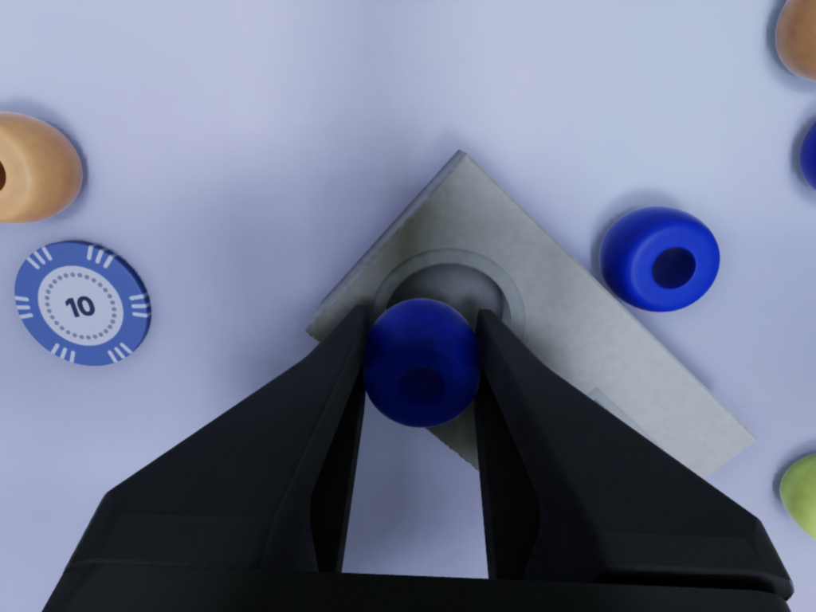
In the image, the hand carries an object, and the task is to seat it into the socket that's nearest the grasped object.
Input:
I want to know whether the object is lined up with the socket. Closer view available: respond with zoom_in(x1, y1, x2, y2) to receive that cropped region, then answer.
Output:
zoom_in(220, 110, 570, 460)
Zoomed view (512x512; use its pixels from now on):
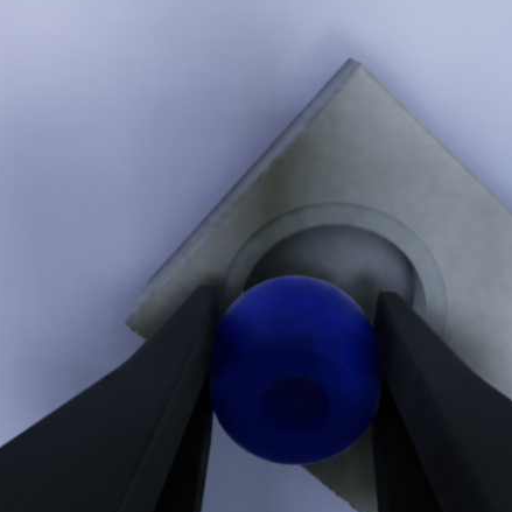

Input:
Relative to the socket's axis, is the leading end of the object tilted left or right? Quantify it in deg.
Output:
right, 1 degree

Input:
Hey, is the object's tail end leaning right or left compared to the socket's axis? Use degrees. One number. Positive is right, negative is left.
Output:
-1

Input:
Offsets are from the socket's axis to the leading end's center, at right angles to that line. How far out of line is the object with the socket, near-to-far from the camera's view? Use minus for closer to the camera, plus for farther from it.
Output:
+2.0 mm

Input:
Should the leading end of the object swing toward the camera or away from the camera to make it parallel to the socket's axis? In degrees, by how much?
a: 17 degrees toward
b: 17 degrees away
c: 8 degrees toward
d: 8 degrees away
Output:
d

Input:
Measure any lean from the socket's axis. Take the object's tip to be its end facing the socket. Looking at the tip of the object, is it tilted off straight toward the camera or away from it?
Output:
Toward
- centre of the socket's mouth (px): [332, 314]
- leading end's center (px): [294, 335]
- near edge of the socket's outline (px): [324, 223]
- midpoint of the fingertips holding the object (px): [296, 317]
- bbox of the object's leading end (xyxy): [224, 271, 365, 392]
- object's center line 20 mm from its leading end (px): [294, 402]
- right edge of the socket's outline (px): [426, 305]
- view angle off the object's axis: 31 degrees
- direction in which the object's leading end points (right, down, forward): [0.02, -0.46, 0.89]
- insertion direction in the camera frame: [0.01, -0.32, 0.95]
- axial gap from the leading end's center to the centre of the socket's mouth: 3.0 mm
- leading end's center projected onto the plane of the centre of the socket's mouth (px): [294, 328]
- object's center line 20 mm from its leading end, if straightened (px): [296, 385]
